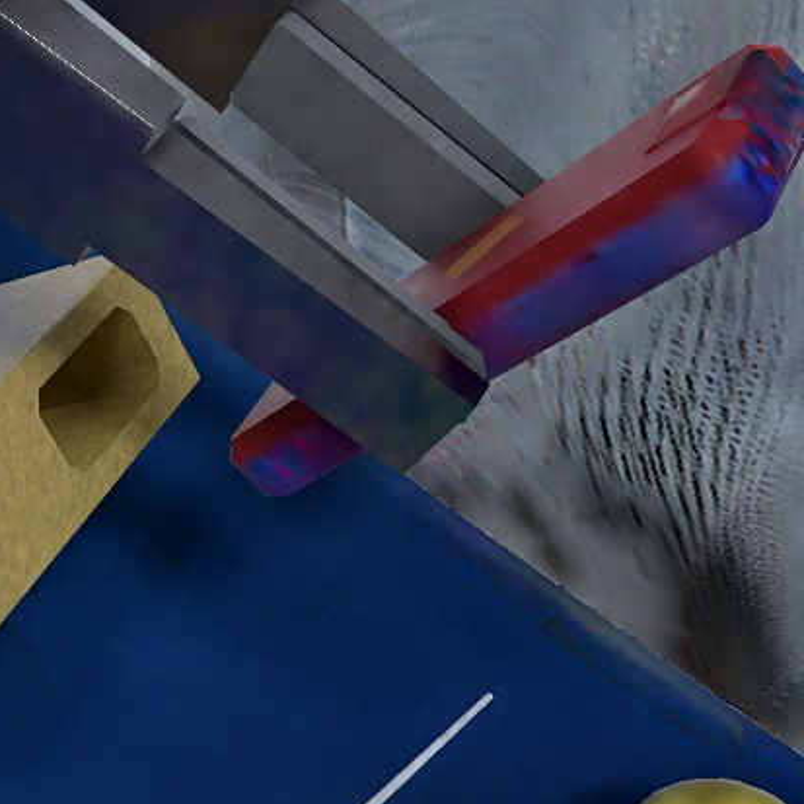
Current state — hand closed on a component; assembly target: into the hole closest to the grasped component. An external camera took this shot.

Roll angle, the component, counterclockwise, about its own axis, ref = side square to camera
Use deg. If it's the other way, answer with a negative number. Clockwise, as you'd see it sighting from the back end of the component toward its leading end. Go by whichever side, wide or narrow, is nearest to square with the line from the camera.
17

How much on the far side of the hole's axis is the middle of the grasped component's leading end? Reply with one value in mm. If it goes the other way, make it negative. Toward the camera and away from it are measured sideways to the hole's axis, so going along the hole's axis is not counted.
4

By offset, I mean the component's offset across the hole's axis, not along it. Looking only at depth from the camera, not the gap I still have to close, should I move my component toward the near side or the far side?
Toward the near side.

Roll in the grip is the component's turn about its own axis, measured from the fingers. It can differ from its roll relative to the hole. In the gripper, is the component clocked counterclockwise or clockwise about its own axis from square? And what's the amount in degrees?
Counterclockwise, 1 degree

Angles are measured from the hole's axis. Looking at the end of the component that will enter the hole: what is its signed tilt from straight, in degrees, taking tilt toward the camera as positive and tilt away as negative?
-14°

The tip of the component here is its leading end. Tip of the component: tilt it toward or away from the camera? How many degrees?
Toward, 14°

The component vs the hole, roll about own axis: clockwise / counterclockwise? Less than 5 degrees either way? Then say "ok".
ok

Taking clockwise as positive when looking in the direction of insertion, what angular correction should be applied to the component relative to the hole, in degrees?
3°
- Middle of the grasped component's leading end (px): (280,428)
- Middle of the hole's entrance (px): (101,387)
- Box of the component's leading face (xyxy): [216, 353, 340, 507]
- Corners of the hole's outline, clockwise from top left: (123,297), (166,377), (78,482), (29,399)
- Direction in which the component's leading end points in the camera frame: [-0.53, 0.32, 0.79]
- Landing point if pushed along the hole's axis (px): (132,456)
